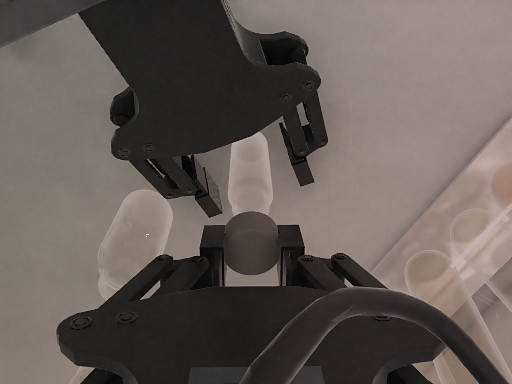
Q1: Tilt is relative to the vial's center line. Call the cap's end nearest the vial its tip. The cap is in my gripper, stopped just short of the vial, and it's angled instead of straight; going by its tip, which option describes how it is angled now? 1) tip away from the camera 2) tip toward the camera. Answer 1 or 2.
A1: 2
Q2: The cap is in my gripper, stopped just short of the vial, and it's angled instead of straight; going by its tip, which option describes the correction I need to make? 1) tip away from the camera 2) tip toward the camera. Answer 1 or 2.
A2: 1
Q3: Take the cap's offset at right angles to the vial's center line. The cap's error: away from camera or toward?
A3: Toward the camera.
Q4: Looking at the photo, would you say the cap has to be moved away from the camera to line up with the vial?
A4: Yes
